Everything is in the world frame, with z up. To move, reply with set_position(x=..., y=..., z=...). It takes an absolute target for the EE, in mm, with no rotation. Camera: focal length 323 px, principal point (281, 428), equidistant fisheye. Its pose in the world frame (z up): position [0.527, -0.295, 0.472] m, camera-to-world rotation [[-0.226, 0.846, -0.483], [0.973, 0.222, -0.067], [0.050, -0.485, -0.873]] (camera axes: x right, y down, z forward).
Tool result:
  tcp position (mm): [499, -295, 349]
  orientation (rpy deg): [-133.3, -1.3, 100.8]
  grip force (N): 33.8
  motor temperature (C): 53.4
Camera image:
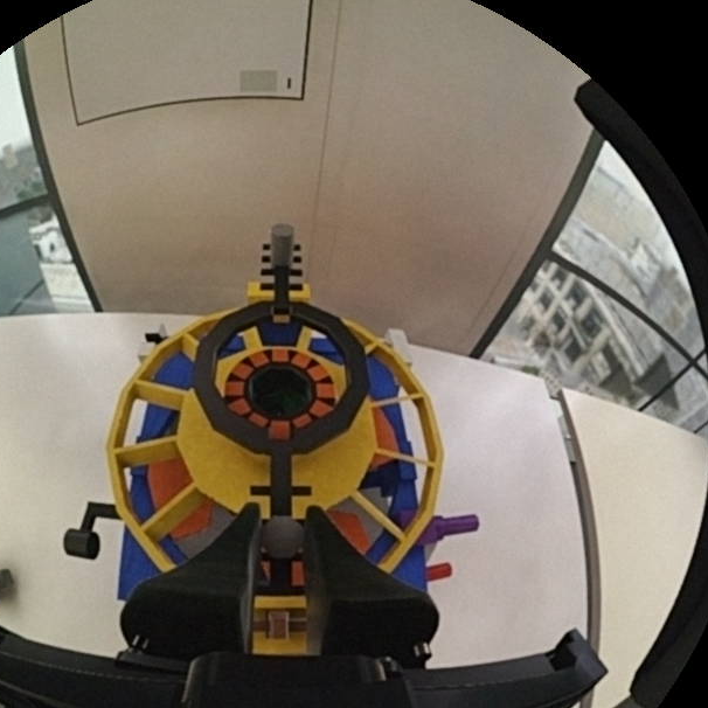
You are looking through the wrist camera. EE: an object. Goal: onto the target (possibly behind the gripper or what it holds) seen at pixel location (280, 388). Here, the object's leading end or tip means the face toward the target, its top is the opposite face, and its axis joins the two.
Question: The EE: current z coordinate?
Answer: 349
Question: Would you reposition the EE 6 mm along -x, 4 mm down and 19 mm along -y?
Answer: set_position(x=493, y=-314, z=345)
